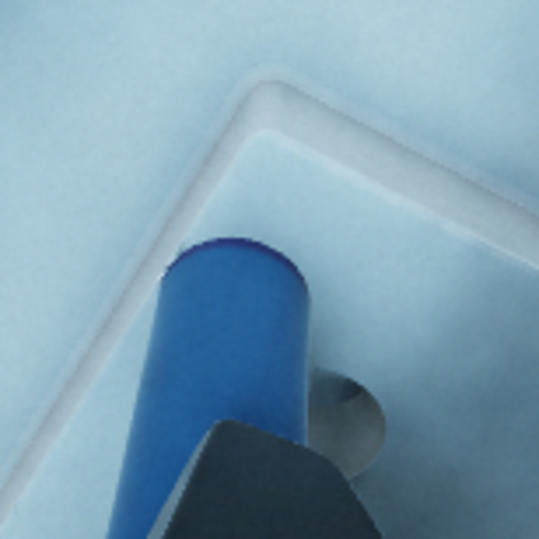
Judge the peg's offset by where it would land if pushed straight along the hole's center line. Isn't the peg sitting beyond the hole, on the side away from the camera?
No
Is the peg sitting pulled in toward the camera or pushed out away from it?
Pulled in toward the camera, 18 mm.
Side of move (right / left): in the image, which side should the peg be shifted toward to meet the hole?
Right
